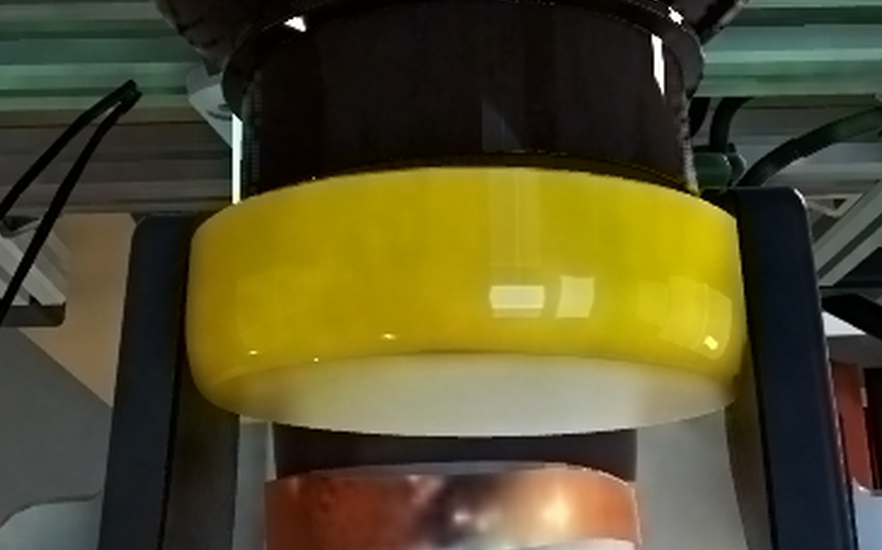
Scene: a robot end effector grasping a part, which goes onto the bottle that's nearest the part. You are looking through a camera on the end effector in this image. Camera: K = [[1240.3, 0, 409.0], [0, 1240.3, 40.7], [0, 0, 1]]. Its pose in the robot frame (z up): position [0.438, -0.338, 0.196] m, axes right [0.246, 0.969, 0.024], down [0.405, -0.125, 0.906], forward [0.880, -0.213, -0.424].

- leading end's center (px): (467, 254)
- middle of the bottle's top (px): (467, 232)
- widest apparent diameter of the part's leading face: 556 px
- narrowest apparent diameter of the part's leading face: 149 px
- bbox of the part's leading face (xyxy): [191, 165, 747, 314]
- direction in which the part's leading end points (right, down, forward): [0.01, -0.91, 0.42]
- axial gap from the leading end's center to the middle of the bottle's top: 3.5 mm
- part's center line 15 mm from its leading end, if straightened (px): (474, 404)
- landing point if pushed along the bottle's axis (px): (465, 221)
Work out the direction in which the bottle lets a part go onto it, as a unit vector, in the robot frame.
[0.00, 0.00, -1.00]
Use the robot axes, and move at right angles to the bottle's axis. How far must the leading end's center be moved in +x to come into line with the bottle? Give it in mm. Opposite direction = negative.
+3.8
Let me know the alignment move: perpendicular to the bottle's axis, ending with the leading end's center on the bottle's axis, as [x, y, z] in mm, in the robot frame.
[3.8, -0.6, 0.0]
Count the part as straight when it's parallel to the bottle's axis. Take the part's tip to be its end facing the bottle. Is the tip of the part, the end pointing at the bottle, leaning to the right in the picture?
Yes
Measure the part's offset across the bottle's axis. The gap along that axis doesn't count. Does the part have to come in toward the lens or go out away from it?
out
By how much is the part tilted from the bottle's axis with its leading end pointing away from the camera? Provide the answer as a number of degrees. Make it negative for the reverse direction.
0
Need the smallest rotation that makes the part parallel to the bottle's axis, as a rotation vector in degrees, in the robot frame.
[-2, 0, 0]
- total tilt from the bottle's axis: 2 degrees
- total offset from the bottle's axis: 3.9 mm
